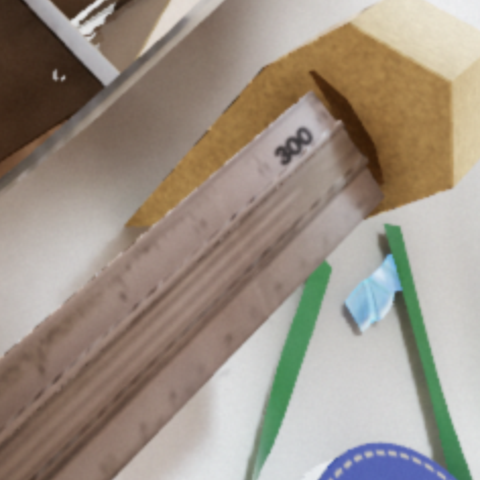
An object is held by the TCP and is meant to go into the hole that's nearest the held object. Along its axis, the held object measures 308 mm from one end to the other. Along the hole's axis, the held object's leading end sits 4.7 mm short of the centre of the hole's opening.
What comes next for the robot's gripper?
Swing the object's rear end 5° right and 13° up in the image, pivoting on its leading end. Move the object 0.0018 m left and 0.0025 m up in the image. Then slide it straight in.
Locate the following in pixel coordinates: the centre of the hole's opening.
[352, 125]
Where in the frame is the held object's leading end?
[350, 142]
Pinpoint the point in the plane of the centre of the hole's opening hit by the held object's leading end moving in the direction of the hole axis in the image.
[358, 136]
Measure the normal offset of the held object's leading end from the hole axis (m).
0.0031 m
